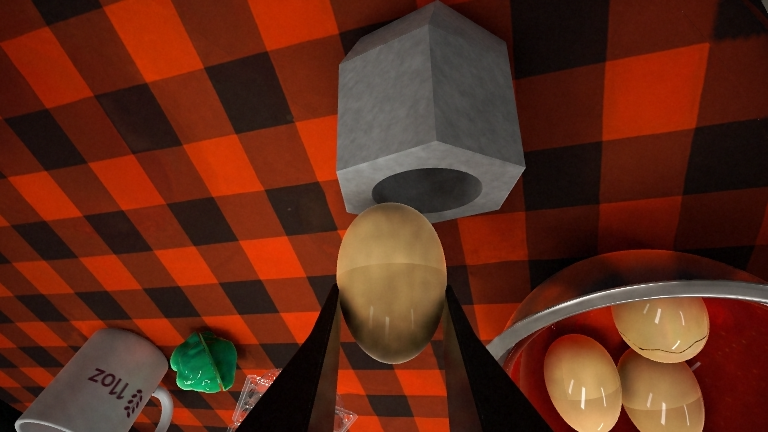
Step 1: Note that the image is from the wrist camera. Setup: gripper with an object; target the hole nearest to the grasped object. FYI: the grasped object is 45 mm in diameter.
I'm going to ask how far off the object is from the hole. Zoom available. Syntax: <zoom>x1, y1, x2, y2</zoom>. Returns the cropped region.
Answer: <zoom>270, 120, 550, 400</zoom>
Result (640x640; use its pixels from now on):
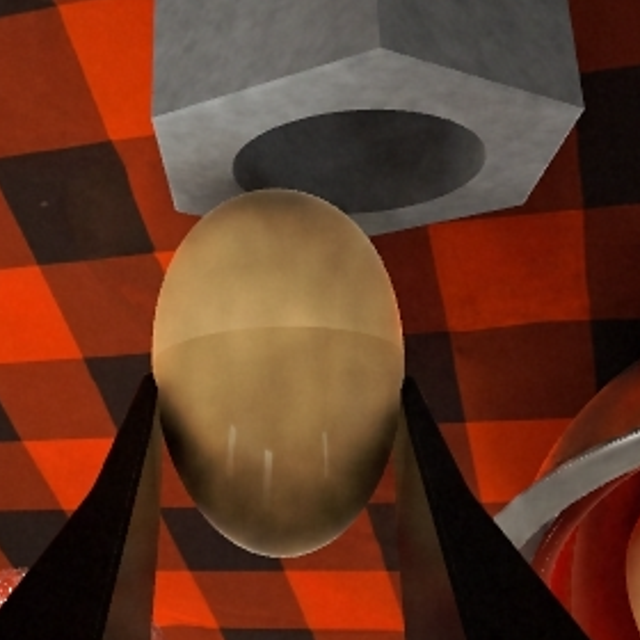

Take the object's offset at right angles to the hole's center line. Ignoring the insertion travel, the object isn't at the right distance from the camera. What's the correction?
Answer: Bring it closer to the camera.

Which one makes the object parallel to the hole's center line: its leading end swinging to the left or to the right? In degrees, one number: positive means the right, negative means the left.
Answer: 0

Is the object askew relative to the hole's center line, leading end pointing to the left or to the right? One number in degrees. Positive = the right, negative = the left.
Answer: 0
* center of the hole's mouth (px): (357, 167)
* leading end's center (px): (272, 196)
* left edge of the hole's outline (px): (232, 173)
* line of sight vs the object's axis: 68°
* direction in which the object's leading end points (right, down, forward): [-0.03, -0.94, 0.35]
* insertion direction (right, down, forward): [-0.02, -0.93, 0.36]
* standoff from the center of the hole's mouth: 0.16 cm
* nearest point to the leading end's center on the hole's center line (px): (358, 176)
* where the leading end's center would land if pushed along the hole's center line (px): (272, 188)
